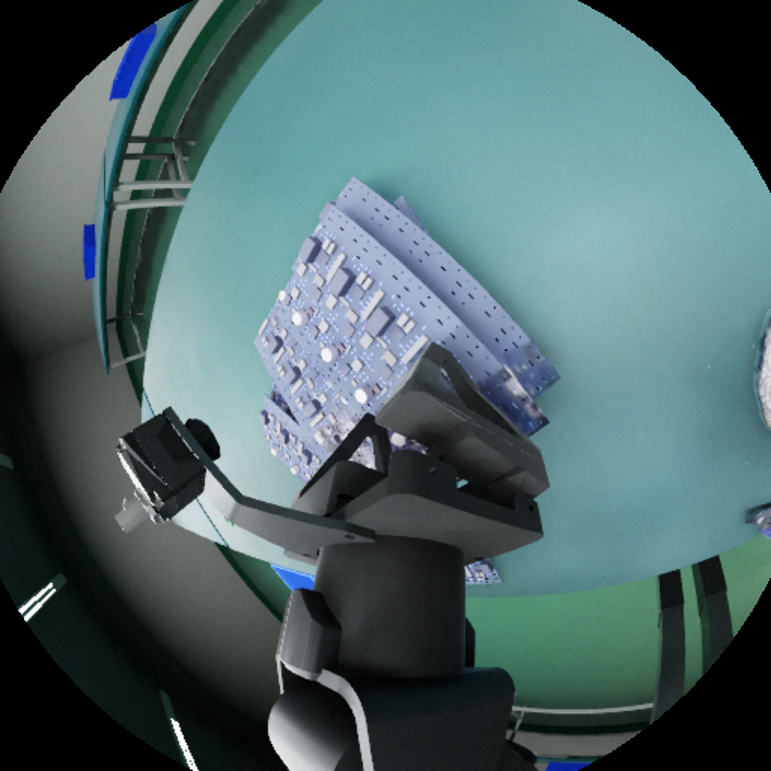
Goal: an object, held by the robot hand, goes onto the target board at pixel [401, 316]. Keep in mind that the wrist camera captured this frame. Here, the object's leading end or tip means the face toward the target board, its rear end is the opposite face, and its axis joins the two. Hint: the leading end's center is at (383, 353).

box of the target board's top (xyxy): [291, 175, 562, 461]
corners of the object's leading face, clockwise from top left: (333, 204), (549, 421), (430, 497), (278, 314)
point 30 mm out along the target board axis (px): (375, 323)
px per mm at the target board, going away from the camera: 1.3
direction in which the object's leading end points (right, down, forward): [0.54, -0.30, 0.79]
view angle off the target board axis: 30°
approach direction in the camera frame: [0.52, -0.33, 0.79]
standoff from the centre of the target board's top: 17 mm
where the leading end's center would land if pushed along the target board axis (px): (397, 347)
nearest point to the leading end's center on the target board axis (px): (387, 320)
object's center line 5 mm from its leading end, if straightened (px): (379, 355)
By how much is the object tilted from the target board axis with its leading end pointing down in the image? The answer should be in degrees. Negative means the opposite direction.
2
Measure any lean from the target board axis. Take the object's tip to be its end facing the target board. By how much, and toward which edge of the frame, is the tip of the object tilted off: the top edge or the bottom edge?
2° toward the bottom edge
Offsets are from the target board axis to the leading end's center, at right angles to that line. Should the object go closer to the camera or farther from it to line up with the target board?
Closer
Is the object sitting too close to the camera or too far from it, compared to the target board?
Too far
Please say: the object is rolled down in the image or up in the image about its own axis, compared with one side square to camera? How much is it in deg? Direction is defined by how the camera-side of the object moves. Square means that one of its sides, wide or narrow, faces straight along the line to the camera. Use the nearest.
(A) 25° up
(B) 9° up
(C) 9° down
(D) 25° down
A
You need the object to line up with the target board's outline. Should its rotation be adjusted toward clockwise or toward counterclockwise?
It should be adjusted toward clockwise.
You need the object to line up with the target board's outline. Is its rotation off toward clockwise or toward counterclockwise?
It's off toward counterclockwise.
